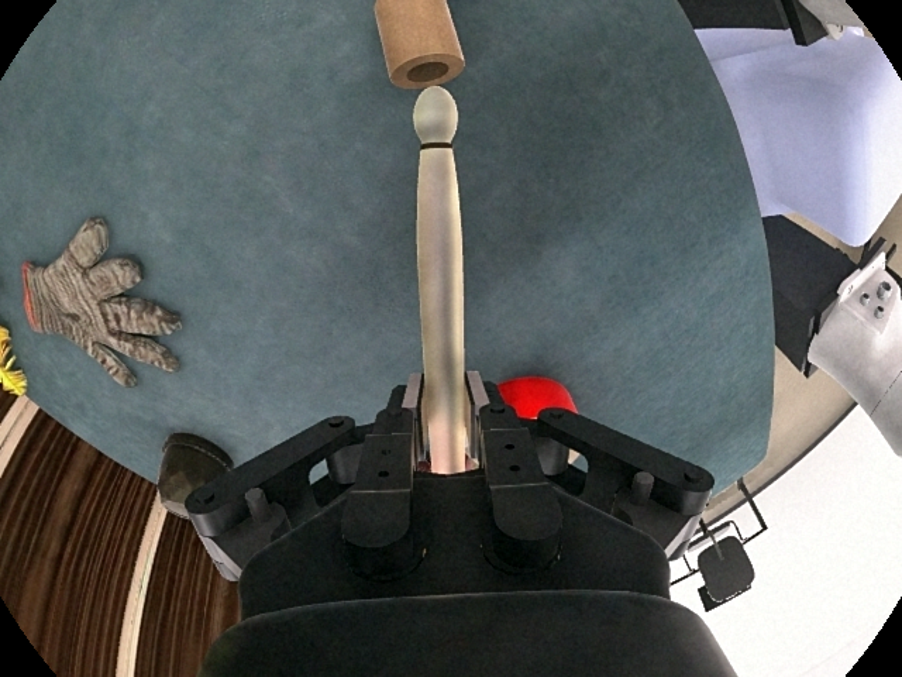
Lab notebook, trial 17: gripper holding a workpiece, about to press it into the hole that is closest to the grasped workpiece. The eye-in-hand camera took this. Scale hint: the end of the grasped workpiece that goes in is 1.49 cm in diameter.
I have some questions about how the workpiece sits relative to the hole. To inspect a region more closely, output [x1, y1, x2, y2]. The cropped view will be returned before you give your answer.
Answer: [280, 0, 550, 270]
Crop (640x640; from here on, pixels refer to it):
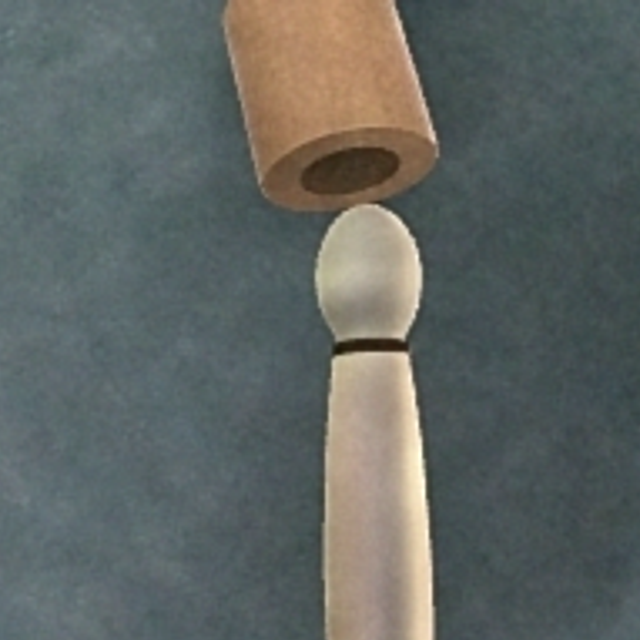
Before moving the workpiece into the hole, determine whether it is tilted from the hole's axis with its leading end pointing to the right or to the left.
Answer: right
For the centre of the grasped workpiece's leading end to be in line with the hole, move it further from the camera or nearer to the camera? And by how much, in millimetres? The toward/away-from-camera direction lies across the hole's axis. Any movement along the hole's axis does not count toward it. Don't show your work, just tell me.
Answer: further, 10.9 mm
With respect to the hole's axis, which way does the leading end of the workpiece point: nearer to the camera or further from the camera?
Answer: nearer
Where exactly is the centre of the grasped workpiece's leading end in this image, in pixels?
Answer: (366, 206)
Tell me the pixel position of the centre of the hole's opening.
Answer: (350, 172)
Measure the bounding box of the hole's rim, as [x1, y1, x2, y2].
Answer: [299, 146, 400, 195]
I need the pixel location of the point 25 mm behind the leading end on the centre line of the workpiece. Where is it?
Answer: (371, 366)
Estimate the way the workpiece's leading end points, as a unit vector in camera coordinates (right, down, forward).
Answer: [-0.03, -0.91, -0.41]
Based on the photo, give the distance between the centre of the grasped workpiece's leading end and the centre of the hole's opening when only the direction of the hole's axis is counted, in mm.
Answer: 12.2 mm
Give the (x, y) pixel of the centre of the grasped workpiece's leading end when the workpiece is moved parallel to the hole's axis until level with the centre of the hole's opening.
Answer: (349, 140)
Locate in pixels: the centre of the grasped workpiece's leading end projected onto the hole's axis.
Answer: (366, 234)
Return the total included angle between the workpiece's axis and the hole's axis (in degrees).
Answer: 14°
